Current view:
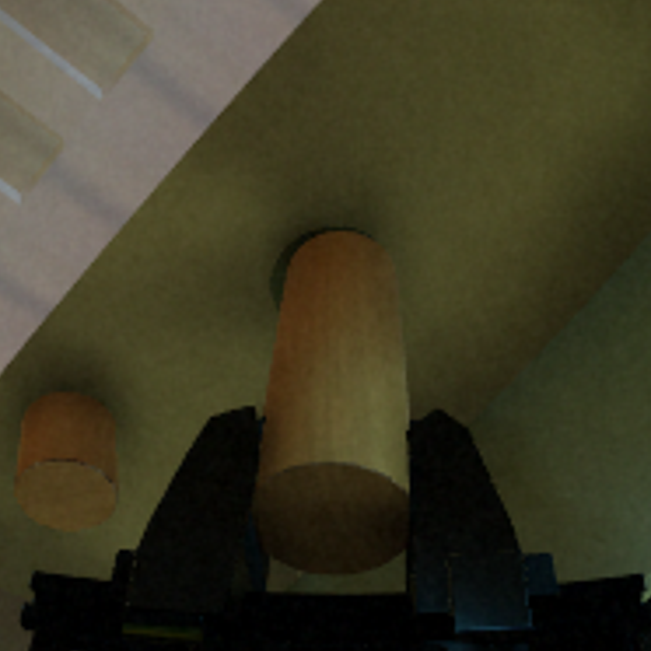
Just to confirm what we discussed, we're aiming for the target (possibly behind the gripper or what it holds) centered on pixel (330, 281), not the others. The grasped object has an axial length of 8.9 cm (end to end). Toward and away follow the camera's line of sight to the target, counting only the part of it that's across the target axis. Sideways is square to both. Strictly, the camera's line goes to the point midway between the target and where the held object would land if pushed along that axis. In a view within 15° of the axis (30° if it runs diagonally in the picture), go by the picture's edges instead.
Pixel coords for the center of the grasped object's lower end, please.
[341, 279]
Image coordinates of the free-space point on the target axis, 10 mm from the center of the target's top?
[339, 299]
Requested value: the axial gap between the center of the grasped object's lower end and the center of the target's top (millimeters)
10.8
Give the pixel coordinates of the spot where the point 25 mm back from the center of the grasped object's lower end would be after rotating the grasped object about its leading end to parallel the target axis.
[367, 330]
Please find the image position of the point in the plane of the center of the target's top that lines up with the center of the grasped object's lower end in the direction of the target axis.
[332, 260]
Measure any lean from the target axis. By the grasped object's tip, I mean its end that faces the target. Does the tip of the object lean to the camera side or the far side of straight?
It leans to the far side, by 7°.
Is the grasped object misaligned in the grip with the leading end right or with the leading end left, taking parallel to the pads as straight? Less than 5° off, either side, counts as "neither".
neither
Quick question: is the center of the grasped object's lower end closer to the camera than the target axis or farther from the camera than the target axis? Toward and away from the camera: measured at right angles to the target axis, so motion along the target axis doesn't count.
Closer
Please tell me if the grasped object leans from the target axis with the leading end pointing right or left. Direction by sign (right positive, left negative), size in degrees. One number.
13
